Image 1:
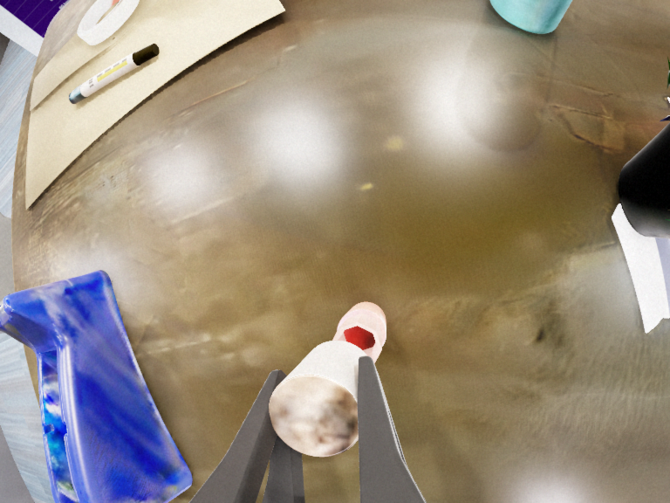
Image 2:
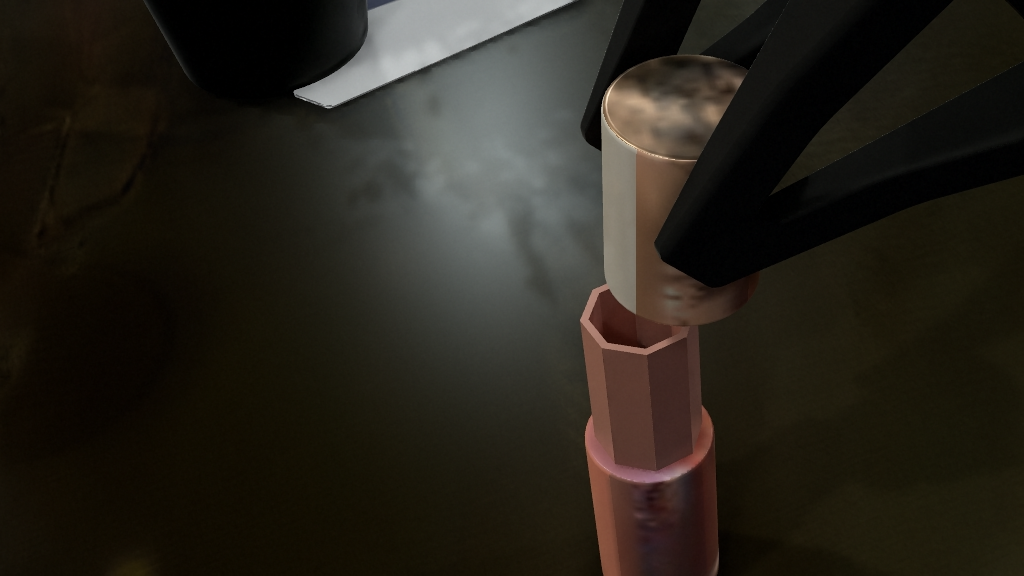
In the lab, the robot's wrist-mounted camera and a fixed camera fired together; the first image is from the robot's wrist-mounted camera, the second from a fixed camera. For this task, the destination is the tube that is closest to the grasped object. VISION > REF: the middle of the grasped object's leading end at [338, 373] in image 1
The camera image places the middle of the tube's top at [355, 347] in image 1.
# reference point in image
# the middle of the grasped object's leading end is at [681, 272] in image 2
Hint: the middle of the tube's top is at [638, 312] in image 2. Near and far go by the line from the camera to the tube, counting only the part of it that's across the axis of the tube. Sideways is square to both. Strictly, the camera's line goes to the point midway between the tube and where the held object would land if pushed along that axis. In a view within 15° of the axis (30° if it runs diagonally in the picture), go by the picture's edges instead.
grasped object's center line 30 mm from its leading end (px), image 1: [319, 409]
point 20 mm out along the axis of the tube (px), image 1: [350, 360]
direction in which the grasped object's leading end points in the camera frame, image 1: [0.19, 0.02, 0.98]
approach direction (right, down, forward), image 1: [0.15, 0.08, 0.99]
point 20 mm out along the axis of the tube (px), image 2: [630, 228]
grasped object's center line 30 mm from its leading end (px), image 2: [686, 133]
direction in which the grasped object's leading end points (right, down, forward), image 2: [0.06, 0.70, 0.71]
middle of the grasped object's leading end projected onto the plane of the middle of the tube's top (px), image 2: [684, 325]
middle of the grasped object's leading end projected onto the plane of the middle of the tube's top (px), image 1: [342, 364]

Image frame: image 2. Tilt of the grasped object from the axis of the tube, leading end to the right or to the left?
left

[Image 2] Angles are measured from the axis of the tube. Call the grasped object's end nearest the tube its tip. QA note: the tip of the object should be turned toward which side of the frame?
Right

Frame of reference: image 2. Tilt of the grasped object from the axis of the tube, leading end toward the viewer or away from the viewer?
away

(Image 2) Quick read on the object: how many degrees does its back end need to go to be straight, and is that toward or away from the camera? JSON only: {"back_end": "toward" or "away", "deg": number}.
{"back_end": "away", "deg": 2}

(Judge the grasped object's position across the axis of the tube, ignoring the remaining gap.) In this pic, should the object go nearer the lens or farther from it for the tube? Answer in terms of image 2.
Farther

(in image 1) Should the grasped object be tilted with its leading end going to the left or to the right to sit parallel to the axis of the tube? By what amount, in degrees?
left, 1°

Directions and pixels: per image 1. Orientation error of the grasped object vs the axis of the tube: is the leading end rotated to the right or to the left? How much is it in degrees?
right, 1°
